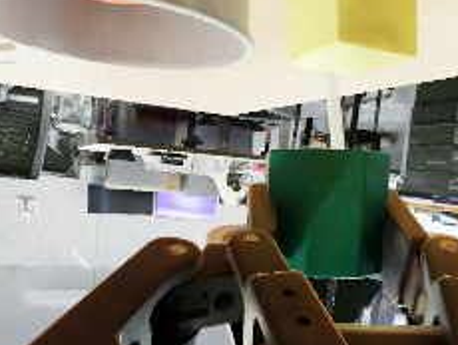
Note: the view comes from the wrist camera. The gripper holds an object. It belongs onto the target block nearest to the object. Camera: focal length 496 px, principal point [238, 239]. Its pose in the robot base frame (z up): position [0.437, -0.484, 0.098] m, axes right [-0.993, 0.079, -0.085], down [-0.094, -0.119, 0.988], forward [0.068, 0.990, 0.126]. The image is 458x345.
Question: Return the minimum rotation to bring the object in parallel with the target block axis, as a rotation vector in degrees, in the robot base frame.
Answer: [-1, 3, 0]

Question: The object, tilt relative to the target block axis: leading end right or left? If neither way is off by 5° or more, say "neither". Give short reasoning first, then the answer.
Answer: Leading end at [325, 152]
30 mm back along its center line: [321, 245]
If it were straight, that would be at [316, 244]
The difference has a component of 5.2 px right
At about 3.08 px/mm, that's 5.2 / 3.08 = 1.7 mm
Its back end leans asin(1.7 / 30) = 3° that way, so its leading end points left
=> neither

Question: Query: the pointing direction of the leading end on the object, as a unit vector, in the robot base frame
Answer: [0.05, 0.02, -1.00]

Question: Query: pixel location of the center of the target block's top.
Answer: [348, 62]

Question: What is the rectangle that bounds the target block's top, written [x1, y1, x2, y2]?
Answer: [287, 43, 419, 77]

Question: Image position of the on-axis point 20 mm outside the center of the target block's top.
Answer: [341, 125]

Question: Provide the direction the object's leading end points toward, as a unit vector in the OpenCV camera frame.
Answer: [0.03, -0.99, -0.10]

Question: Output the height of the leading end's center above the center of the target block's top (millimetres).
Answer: 29.5

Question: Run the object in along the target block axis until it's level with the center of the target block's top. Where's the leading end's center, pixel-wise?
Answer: [336, 57]

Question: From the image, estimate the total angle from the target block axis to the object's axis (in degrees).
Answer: 3
